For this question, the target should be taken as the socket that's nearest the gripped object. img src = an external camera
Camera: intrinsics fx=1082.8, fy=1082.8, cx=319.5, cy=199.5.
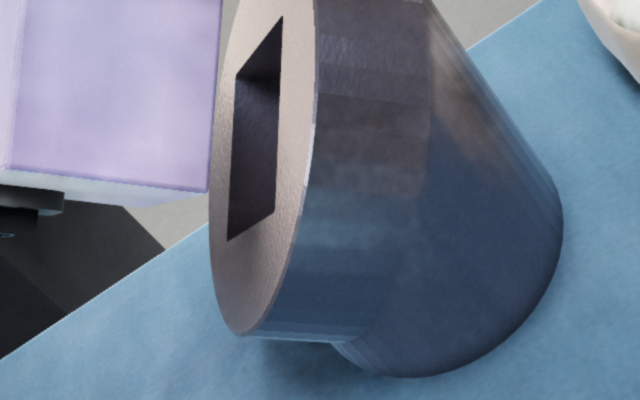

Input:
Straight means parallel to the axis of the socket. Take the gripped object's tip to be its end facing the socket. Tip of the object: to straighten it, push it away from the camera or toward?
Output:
Toward
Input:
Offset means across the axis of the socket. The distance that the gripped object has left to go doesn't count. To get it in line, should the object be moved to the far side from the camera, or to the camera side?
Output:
To the far side from the camera, 2.6 mm.
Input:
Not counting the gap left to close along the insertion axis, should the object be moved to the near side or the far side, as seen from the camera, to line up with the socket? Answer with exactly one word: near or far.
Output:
far
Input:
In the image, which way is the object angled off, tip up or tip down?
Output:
Tip down
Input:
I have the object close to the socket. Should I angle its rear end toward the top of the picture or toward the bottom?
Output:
Bottom
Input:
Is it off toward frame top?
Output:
Yes
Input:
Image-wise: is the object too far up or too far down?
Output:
Too far up
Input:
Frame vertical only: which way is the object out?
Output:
Toward the top
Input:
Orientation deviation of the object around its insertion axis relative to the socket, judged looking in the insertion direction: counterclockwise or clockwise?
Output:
clockwise
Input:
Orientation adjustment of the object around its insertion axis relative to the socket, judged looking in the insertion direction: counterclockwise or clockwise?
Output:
counterclockwise
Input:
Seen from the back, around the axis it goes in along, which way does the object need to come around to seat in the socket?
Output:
Counterclockwise
